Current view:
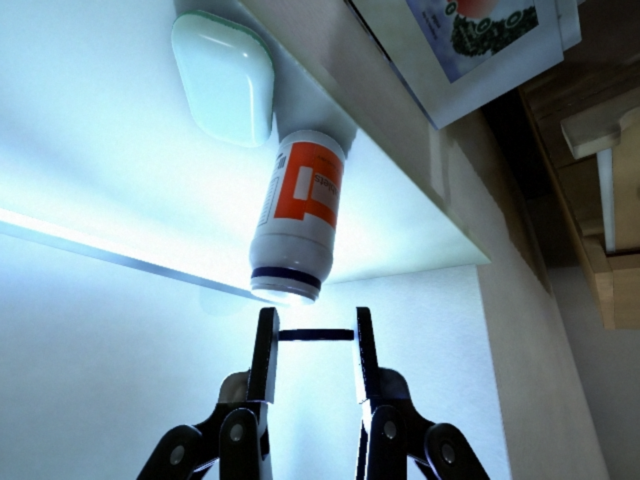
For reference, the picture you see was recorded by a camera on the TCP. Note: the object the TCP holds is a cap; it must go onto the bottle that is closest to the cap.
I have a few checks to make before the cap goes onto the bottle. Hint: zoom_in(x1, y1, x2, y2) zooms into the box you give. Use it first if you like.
zoom_in(110, 190, 380, 460)
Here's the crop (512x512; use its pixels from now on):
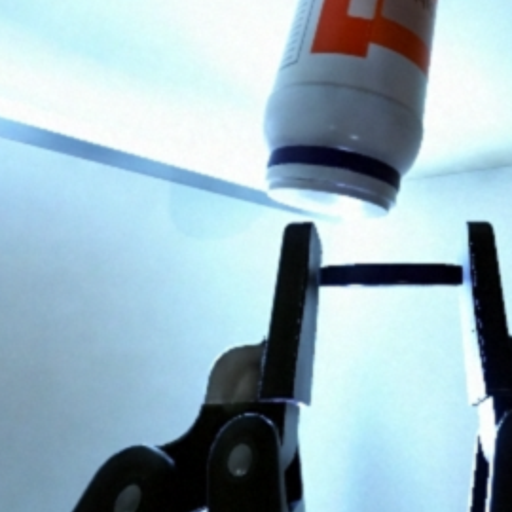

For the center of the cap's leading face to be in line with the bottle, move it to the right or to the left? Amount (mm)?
20.3 mm left

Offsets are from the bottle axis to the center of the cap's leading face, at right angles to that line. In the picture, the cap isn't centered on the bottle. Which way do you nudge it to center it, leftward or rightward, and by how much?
Leftward, 20.3 mm

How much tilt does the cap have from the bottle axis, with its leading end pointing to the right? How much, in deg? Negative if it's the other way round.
-8

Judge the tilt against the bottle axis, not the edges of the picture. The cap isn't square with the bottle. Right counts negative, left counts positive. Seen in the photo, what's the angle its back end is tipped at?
-8°
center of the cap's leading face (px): (392, 267)
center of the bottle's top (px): (328, 205)
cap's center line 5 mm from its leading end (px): (392, 287)
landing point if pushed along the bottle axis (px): (399, 215)
